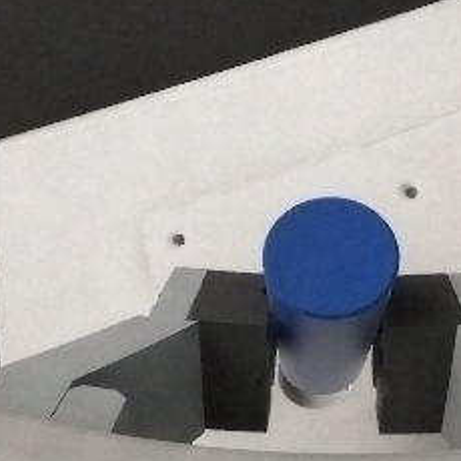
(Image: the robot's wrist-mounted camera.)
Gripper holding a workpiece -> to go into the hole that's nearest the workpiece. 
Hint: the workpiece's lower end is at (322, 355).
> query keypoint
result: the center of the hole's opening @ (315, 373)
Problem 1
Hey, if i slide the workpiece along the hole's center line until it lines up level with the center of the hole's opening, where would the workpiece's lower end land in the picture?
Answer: (332, 383)
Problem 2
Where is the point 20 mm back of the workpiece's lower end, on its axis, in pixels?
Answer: (324, 325)
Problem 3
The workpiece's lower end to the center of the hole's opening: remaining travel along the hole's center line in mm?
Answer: Unclear from nearly end-on: probably 14 to 30 mm. A look from the side would settle it.
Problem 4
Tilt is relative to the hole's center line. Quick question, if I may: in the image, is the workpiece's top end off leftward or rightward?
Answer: It is off 6° rightward.
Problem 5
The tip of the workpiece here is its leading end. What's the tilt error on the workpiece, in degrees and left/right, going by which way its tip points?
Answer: 6° left
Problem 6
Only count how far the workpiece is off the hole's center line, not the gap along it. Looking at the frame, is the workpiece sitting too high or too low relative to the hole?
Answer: Too low
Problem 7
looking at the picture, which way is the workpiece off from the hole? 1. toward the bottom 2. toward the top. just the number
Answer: 1
